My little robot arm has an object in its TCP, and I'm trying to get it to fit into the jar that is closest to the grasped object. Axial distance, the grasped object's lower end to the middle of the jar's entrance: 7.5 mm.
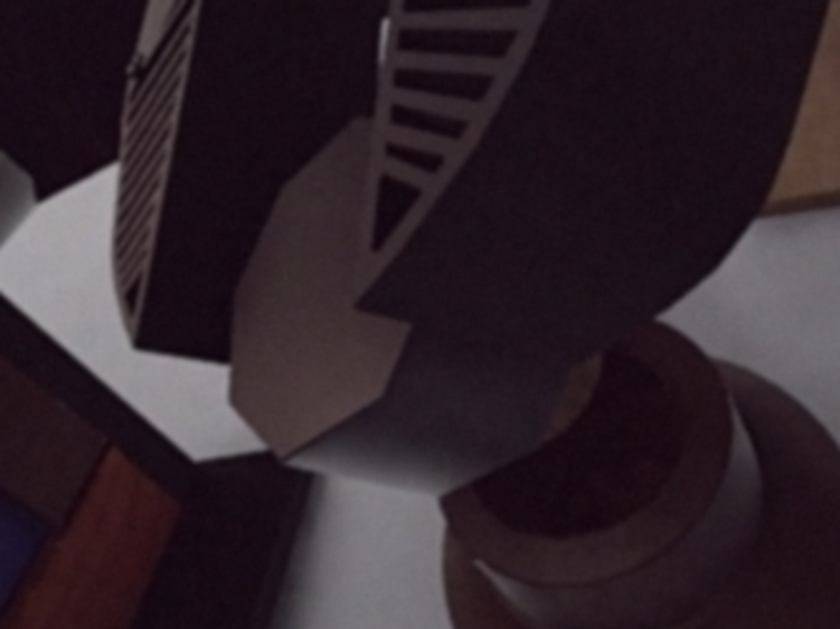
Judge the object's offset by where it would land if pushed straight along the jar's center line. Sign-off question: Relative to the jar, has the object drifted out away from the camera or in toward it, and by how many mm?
Out away from the camera, 4.4 mm
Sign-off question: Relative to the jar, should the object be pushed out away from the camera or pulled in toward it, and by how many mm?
In toward the camera, 4.4 mm
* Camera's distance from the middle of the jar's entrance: 8.4 cm
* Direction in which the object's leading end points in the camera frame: [0.74, 0.39, 0.55]
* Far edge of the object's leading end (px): (489,302)
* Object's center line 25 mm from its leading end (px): (355,284)
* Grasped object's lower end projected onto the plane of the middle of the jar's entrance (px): (555,396)
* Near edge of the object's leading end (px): (580,423)
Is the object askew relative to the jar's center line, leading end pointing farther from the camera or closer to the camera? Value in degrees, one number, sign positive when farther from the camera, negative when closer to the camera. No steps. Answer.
9
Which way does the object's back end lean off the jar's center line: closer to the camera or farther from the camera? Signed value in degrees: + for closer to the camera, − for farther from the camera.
9
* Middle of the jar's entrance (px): (568,426)
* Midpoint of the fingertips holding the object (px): (356,367)
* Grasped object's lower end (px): (530,356)
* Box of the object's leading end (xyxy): [464, 270, 608, 451]
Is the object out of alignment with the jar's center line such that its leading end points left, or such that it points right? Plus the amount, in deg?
Right, 23°
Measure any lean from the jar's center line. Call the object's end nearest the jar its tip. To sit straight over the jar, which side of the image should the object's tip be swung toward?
Left
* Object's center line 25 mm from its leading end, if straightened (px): (424,192)
